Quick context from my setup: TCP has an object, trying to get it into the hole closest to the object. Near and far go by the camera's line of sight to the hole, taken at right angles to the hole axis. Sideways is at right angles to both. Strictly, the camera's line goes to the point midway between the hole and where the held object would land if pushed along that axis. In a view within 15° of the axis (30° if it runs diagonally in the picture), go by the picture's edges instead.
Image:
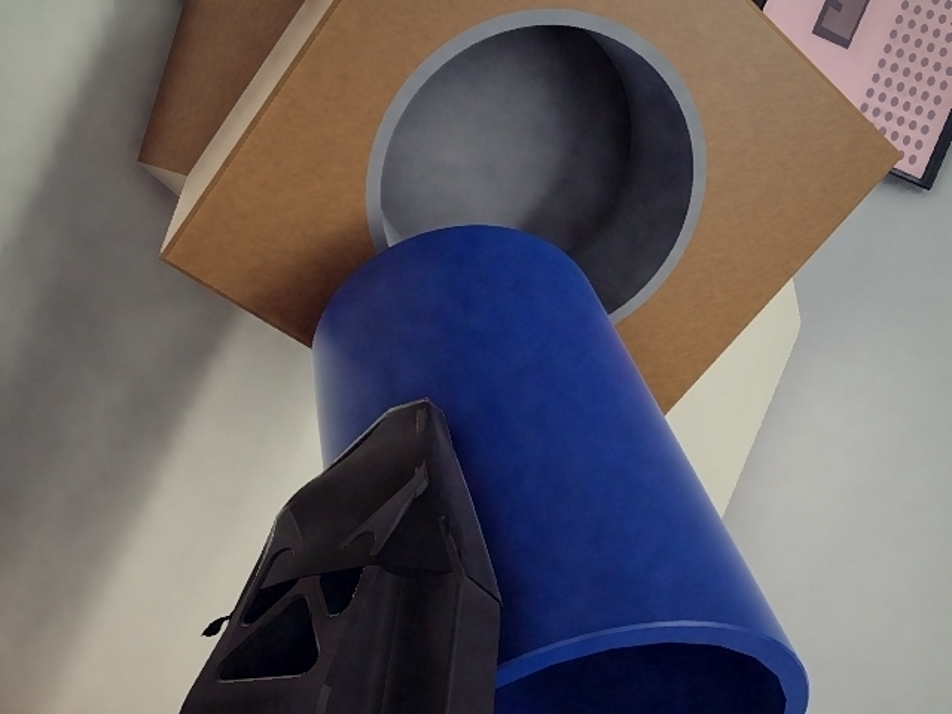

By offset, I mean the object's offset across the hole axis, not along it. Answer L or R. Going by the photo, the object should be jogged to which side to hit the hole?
R

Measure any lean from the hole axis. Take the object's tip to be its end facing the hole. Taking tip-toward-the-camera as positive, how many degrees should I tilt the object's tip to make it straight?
-11 degrees

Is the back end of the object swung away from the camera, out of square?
Yes

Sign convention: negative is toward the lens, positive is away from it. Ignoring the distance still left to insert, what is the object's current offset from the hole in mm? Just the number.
15
